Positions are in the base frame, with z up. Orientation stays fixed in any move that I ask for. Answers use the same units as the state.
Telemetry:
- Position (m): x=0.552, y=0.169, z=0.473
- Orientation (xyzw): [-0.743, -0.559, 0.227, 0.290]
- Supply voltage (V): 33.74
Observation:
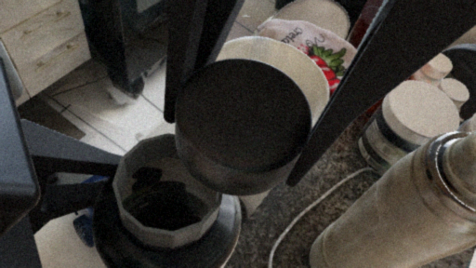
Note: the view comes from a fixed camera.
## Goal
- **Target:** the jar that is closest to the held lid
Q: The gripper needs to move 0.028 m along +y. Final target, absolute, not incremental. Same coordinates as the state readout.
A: x=0.552, y=0.197, z=0.473
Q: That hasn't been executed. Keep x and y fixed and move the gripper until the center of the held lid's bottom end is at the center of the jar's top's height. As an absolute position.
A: x=0.552, y=0.169, z=0.464
